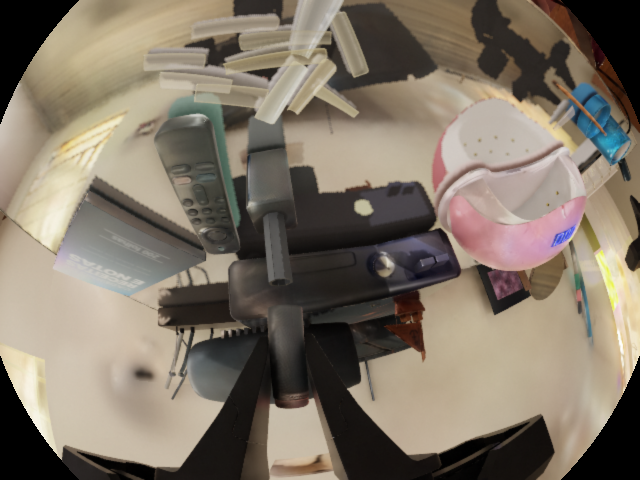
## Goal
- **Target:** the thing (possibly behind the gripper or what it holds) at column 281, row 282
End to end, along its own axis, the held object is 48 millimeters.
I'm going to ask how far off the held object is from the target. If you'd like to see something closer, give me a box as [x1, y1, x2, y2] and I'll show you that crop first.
[220, 260, 390, 430]
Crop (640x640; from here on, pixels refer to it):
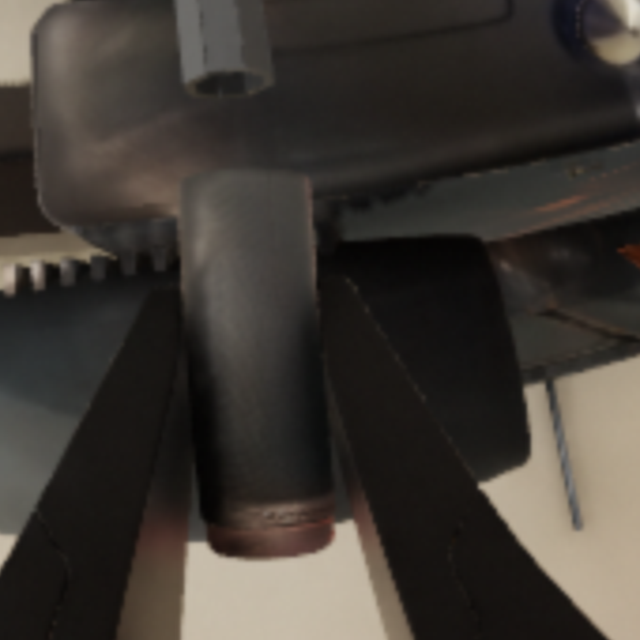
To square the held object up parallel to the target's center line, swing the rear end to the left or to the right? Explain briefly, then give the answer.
Leading end at [243, 183]
30 mm back along its center line: [259, 415]
If it were straight, that would be at [280, 413]
The difference has a component of 21.1 px to the left
At about 8.21 px/mm, that's 21.1 / 8.21 = 2.6 mm
Its rear end leans asin(2.6 / 30) = 5° that way, so its leading end points to the right
Final answer: Right
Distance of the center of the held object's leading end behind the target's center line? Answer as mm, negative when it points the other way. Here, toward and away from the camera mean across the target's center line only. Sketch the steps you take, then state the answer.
Leading end at [243, 183], target at [229, 84]
Gap along the axis ≈ 14.3 mm
Pushed straight on, it lands at [228, 79]
Its miss has a component of 4.5 px toward the viewer
Scale that way ≈ 2.4 px/mm
Offset = 4.5 / 2.4 = 1.9 mm
Final answer: -1.9
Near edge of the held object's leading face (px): [240, 168]
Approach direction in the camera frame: [-0.18, -0.87, 0.46]
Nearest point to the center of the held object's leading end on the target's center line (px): [243, 186]
